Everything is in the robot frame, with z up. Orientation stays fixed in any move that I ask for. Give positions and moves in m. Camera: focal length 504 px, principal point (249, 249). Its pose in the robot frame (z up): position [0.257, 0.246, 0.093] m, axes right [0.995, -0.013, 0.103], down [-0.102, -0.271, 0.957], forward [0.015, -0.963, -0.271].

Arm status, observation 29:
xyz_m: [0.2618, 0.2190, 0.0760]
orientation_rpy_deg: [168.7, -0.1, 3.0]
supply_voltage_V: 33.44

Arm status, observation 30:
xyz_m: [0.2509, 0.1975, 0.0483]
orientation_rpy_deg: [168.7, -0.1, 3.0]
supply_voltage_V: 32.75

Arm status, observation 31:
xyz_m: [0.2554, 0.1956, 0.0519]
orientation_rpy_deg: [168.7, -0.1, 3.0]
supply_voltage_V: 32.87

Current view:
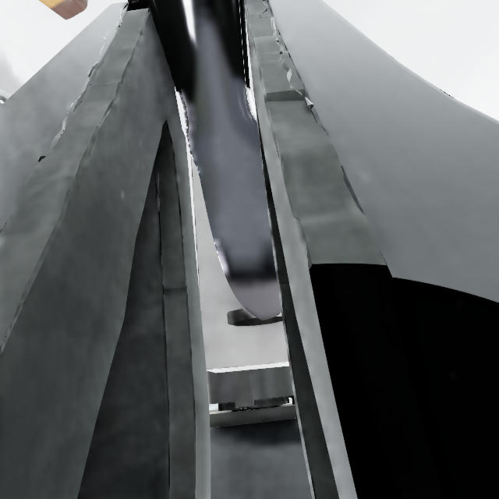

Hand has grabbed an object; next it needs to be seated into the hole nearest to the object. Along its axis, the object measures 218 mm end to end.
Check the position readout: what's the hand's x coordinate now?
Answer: 0.2554 m
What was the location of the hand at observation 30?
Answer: [0.2509, 0.1975, 0.0483]
